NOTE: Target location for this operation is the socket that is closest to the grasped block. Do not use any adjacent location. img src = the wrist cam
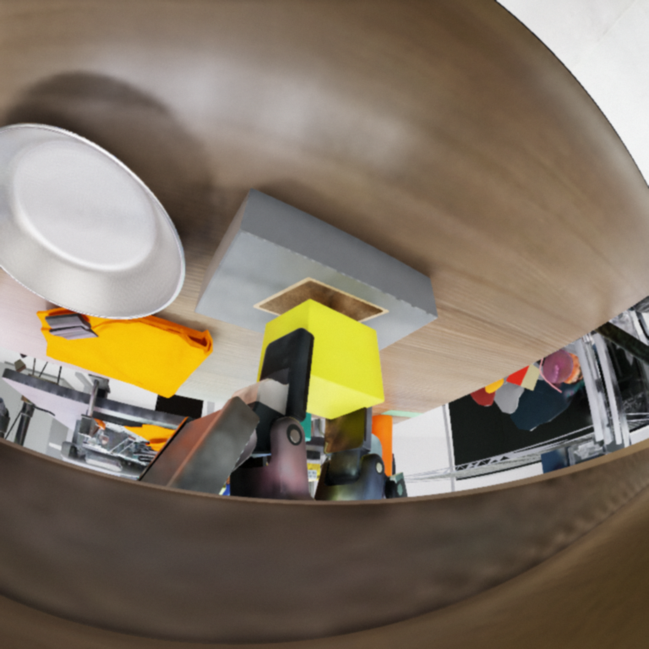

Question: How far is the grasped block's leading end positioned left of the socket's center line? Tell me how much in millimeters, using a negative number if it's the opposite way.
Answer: 0
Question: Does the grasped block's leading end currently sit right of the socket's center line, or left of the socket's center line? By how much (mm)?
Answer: 0 mm
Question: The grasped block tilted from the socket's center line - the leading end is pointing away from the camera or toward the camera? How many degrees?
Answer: 12° away
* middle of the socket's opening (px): (321, 308)
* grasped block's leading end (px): (321, 327)
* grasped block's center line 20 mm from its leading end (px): (320, 360)
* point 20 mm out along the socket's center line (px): (320, 344)
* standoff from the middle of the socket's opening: 9 mm
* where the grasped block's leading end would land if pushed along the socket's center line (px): (321, 311)
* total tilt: 12°
